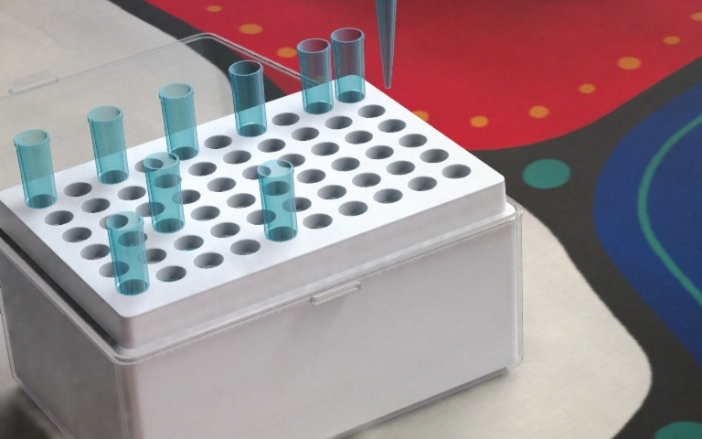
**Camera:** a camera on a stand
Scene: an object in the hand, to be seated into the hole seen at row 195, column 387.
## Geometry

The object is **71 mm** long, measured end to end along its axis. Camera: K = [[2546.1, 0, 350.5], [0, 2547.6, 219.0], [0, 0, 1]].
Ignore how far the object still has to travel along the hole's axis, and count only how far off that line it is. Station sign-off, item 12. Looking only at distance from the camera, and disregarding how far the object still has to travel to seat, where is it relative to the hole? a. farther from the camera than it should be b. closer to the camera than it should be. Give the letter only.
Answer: a
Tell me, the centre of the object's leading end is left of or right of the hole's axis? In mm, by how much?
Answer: Right, 2 mm
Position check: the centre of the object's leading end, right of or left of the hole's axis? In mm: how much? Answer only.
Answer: Right, 2 mm
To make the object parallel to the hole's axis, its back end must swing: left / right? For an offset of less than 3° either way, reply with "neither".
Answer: neither
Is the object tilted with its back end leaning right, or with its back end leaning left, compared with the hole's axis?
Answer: Right
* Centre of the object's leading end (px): (387, 87)
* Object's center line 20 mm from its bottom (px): (386, 14)
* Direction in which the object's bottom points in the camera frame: [0.03, 0.89, 0.46]
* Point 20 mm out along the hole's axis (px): (383, 127)
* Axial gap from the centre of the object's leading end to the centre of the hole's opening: 29 mm
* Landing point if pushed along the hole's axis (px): (394, 188)
